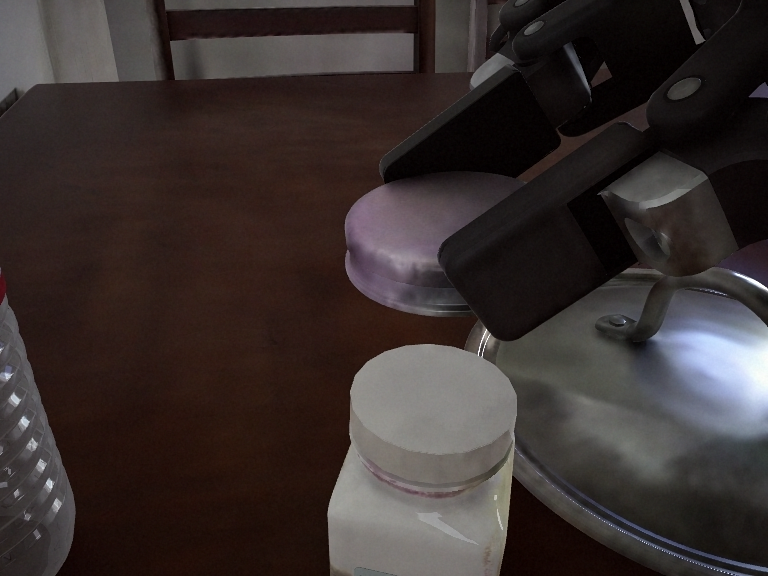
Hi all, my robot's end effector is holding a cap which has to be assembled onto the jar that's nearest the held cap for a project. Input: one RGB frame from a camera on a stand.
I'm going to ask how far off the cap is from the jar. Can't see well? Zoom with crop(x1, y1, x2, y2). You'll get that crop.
crop(320, 150, 670, 500)
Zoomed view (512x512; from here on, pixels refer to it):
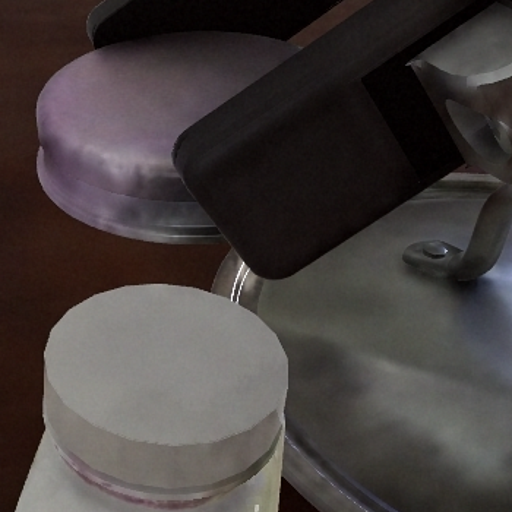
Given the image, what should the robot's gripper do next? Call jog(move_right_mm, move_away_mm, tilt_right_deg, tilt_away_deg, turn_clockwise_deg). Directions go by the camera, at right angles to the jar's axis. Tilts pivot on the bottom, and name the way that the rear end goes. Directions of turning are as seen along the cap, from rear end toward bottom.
jog(-1.8, -0.9, 6, 0, 0)
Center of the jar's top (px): (165, 355)
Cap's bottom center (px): (194, 158)
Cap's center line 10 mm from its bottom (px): (193, 92)
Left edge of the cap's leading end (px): (38, 158)
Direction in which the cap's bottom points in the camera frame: [0.07, 0.86, 0.51]
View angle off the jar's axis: 50°
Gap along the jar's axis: 35.4 mm
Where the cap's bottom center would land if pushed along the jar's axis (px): (177, 353)
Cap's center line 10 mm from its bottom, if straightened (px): (200, 93)
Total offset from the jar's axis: 2.0 mm
